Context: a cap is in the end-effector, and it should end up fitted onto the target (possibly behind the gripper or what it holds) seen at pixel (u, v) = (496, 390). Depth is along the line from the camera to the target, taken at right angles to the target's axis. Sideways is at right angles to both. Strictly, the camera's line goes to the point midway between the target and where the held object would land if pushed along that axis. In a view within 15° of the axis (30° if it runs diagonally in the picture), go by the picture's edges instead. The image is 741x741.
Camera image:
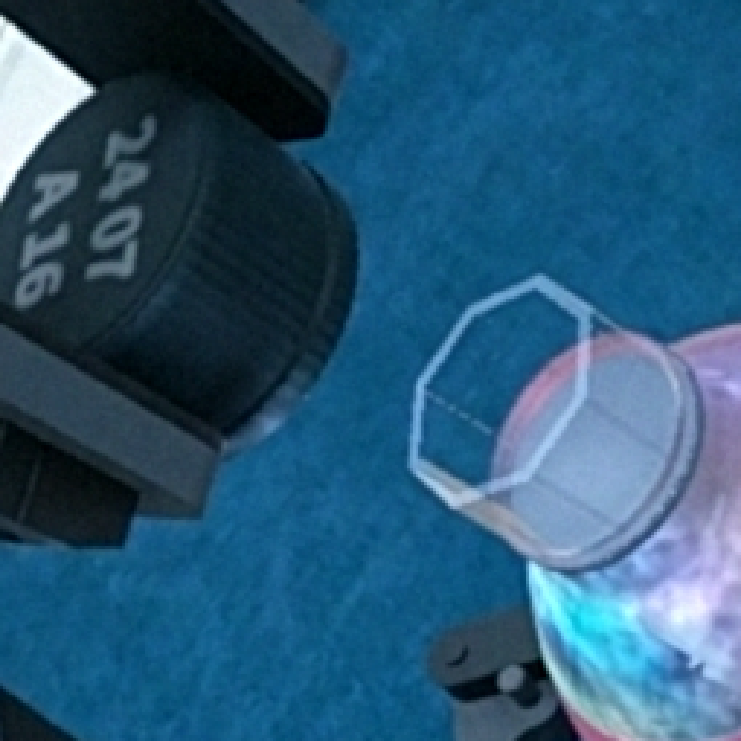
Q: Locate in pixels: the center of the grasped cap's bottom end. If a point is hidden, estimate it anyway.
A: [230, 319]

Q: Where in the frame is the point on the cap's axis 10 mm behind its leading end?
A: [154, 267]

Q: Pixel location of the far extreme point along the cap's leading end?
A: [151, 266]

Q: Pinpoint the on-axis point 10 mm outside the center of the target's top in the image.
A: [429, 347]

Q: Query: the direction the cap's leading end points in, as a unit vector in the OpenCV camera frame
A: [0.60, 0.33, 0.73]

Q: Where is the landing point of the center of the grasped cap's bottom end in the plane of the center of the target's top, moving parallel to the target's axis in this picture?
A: [449, 449]

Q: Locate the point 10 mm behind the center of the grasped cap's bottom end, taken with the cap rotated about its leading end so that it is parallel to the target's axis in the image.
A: [146, 269]

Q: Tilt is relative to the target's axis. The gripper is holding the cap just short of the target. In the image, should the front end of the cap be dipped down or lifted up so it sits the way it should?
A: up

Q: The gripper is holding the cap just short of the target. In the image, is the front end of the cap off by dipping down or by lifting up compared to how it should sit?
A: down

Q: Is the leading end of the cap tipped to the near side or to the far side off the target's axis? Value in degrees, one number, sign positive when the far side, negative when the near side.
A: 6

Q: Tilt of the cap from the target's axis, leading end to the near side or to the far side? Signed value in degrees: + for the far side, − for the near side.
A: 6

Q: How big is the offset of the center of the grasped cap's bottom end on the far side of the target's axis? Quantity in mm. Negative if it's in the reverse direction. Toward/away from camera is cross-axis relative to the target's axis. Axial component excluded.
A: 1.5

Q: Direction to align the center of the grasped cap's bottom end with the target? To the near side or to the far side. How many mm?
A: 1.5 mm to the near side
